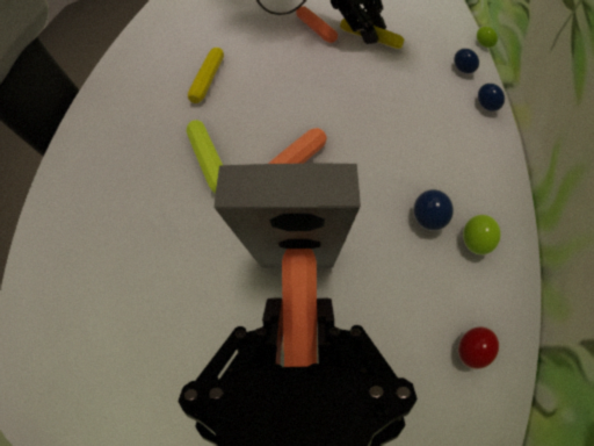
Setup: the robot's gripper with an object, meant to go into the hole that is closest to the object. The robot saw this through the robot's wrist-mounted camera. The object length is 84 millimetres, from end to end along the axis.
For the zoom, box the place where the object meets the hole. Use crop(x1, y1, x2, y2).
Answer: crop(210, 200, 370, 360)
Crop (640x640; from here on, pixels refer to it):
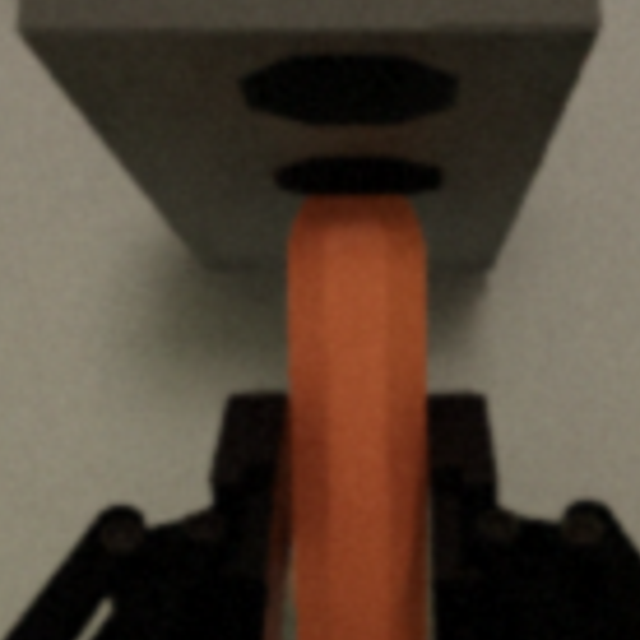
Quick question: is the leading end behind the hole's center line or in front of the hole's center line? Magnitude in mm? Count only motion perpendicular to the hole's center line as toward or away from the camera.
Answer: Can't tell exactly from this view: probably between 3.0 mm in front and 8.0 mm behind. I'd look again from closer, or from another side.
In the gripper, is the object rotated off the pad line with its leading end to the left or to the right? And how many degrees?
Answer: 0°
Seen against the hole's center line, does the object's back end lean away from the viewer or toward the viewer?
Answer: Away
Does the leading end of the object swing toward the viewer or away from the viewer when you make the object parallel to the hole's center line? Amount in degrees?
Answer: 14° away
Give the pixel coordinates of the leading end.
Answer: (355, 195)
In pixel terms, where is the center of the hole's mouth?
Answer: (358, 179)
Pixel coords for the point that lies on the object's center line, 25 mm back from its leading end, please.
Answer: (358, 374)
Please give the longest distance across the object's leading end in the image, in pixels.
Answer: 110
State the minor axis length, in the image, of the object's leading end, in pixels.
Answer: 0
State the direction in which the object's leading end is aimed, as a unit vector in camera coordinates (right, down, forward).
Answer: [-0.01, -1.00, 0.09]
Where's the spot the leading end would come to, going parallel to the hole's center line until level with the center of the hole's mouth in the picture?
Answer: (355, 183)
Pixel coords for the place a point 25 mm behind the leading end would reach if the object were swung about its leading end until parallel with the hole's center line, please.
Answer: (354, 375)
